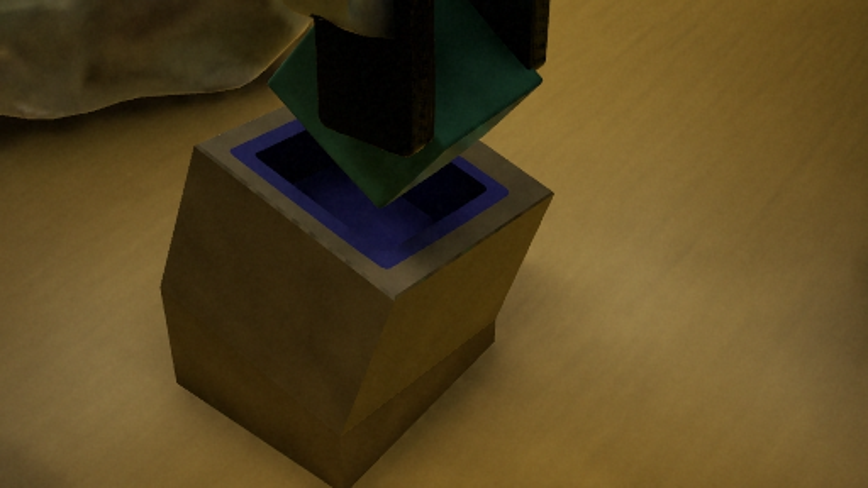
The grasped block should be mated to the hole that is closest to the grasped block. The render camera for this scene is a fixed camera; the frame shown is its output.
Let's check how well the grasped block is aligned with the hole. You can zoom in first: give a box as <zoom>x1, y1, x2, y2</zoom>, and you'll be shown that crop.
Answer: <zoom>130, 0, 550, 420</zoom>
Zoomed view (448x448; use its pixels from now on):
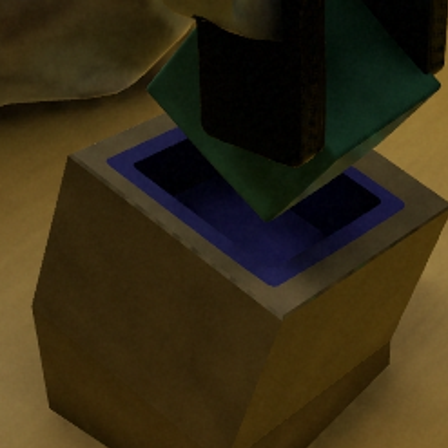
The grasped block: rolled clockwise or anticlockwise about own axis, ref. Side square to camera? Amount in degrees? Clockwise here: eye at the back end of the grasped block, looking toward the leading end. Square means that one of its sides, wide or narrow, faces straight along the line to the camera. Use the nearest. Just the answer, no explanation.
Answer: 11° clockwise
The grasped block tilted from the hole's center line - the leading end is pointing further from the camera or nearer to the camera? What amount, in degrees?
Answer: 15° further
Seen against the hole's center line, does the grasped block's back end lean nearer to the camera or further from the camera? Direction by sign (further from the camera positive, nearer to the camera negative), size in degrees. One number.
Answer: -15
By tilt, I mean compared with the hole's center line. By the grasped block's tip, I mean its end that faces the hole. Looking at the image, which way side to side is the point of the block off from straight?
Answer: Left
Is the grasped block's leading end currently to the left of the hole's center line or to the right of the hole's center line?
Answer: Left
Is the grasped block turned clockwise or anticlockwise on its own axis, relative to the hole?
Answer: Anticlockwise
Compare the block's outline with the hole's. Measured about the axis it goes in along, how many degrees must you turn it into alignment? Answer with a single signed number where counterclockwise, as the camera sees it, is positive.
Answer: -3 degrees
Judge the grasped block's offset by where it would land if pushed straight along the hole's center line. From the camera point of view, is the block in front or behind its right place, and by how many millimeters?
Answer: In front, 1.9 mm
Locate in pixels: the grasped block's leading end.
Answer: (261, 121)
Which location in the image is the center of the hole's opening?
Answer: (261, 183)
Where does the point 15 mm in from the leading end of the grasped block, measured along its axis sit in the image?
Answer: (300, 78)
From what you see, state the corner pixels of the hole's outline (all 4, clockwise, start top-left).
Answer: (130, 164), (252, 107), (384, 201), (271, 271)
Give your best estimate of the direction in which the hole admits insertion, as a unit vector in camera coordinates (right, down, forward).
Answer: [-0.30, 0.74, 0.61]
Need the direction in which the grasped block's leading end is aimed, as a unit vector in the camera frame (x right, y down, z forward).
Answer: [-0.50, 0.45, 0.74]
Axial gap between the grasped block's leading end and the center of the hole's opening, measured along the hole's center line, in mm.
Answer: 14.9 mm
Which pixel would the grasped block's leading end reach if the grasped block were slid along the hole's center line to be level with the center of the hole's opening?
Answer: (240, 182)
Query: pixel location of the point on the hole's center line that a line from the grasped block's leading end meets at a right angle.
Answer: (282, 123)
